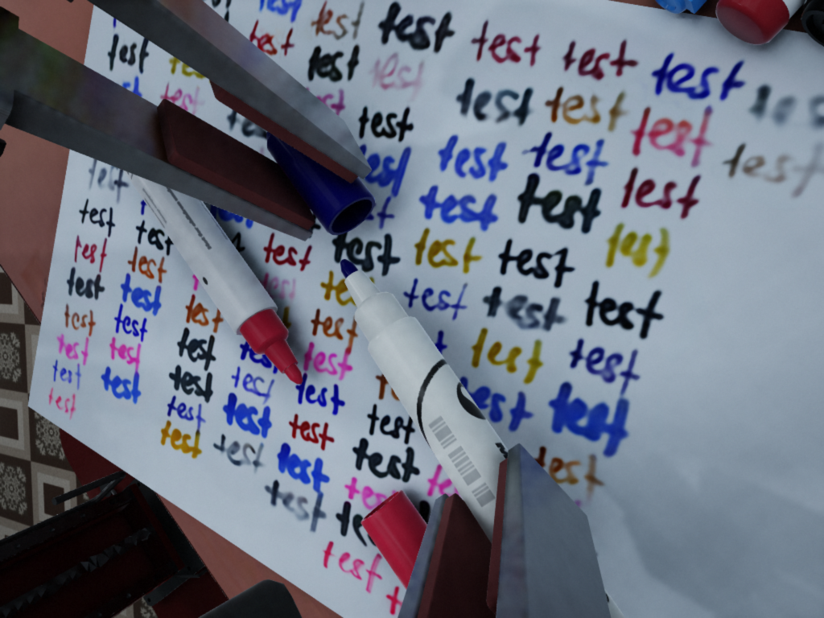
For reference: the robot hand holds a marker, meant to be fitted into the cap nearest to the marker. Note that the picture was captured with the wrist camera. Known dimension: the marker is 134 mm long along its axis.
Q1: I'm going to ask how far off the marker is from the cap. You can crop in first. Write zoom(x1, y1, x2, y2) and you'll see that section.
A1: zoom(240, 150, 460, 370)
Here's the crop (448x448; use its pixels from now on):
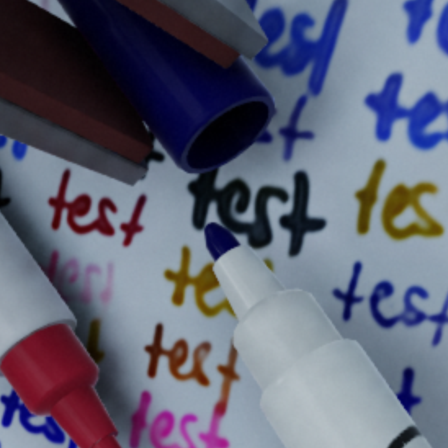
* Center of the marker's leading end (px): (207, 223)
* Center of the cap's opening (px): (228, 135)
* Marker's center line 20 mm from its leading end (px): (281, 333)
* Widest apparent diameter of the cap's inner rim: 99 px
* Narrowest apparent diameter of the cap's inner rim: 40 px
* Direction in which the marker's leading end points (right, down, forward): [-0.54, -0.78, 0.30]
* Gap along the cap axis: 0.006 m
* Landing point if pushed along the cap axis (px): (184, 191)
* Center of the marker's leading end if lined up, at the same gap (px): (253, 168)
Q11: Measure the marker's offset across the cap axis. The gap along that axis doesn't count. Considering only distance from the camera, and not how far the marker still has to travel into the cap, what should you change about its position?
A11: Move it closer to the camera
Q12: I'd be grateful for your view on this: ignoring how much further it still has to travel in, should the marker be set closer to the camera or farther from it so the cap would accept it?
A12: closer
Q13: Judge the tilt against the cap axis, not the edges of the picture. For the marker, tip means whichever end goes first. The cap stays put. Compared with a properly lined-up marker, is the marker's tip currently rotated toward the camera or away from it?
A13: The tip is rotated 6° away from the camera.
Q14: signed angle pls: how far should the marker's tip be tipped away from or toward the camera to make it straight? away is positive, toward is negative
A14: -6°
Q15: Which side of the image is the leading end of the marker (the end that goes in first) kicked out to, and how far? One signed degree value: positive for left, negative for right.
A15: -2°
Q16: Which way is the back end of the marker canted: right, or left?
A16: It's canted left.
